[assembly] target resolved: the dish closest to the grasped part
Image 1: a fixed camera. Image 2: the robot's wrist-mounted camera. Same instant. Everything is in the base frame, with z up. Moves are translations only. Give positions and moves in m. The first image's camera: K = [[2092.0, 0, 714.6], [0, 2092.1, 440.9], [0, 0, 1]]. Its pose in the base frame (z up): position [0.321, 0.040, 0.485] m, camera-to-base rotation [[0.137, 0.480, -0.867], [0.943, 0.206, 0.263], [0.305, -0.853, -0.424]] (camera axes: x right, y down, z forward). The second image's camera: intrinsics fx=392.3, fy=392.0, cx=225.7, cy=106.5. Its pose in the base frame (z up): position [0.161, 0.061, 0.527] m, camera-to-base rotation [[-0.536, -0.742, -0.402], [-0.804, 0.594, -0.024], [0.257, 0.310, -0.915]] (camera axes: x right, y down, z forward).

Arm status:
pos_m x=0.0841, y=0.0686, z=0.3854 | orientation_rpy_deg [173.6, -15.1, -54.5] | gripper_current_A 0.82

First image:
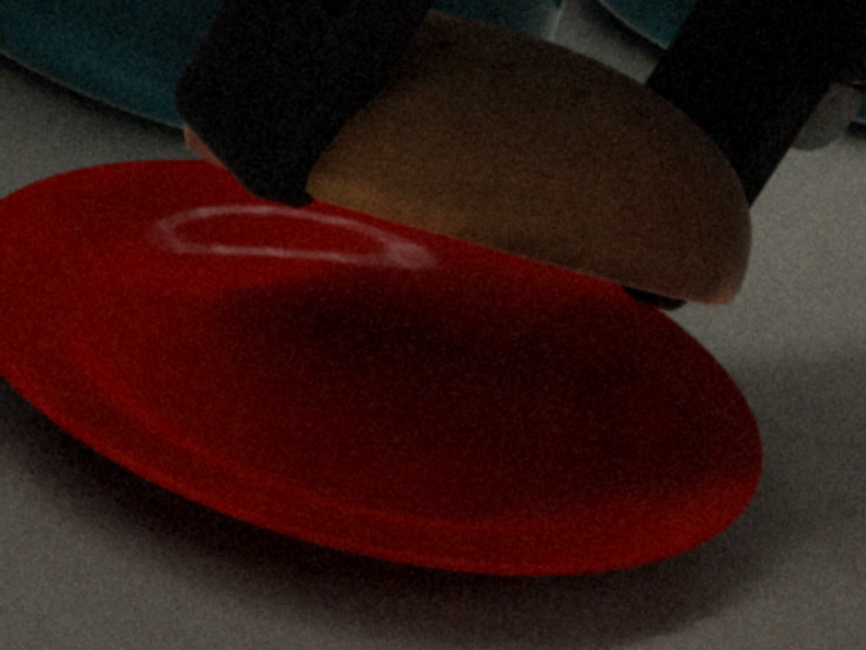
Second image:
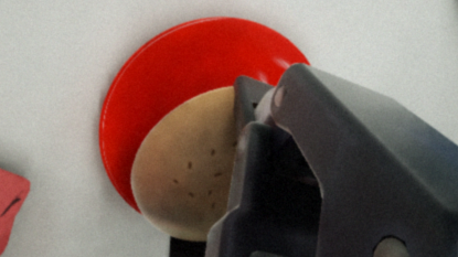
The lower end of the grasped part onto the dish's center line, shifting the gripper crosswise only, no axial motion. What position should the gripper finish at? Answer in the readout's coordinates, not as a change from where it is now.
x=0.0832, y=0.0647, z=0.3854
